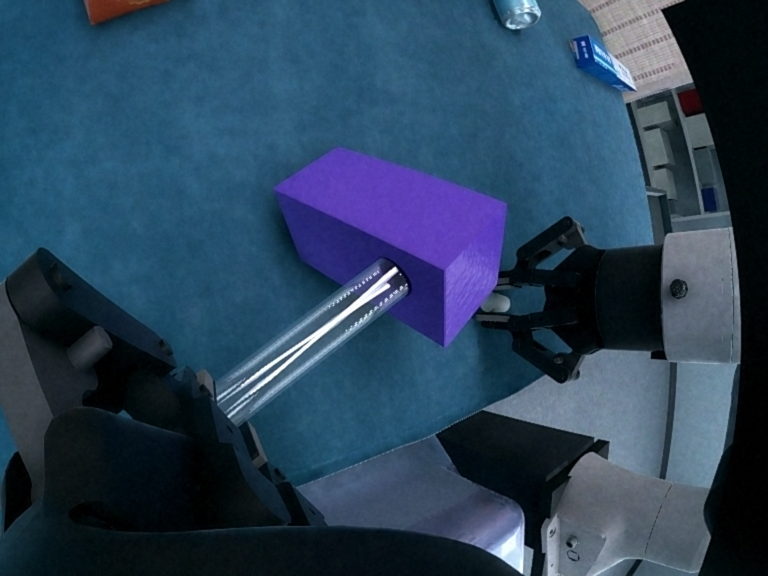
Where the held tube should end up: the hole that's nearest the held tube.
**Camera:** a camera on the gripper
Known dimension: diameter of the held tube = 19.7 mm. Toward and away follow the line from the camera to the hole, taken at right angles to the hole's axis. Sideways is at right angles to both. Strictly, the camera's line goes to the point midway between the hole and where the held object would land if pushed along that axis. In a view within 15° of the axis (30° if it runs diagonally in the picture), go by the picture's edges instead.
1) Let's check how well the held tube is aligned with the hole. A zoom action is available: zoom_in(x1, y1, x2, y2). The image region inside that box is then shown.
zoom_in(250, 190, 490, 430)
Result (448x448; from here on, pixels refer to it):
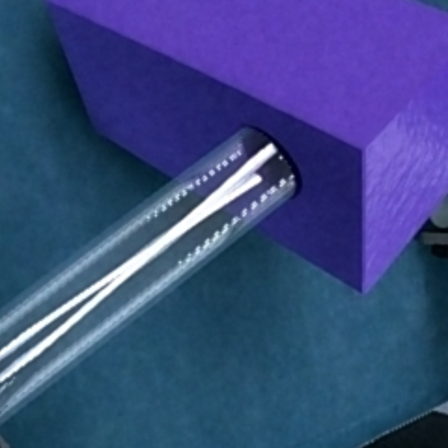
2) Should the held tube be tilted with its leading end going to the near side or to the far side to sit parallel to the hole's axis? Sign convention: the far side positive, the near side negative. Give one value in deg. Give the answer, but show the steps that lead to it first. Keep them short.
If it were straight, the held tube would be seen about 62° from end-on
It's seen about 67° from end-on
Its tail end leans 67 - 62 = 5° to the far side, so its leading end points to the near side
=> 5
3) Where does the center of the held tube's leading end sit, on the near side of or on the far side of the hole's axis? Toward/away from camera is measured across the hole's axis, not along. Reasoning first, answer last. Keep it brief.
Leading end at (267, 161), hole at (264, 162)
Gap along the axis ≈ 7.1 mm
Pushed straight in, it lands at (285, 144)
Its miss has a component of 27.6 px to the near side
Scale that way ≈ 1.92 px/mm
Offset = 27.6 / 1.92 = 14.4 mm
=> near side
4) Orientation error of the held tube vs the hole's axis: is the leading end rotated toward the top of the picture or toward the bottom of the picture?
down
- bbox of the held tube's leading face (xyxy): [240, 127, 296, 195]
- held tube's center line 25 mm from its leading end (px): (186, 223)
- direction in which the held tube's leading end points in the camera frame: [0.74, -0.57, 0.35]
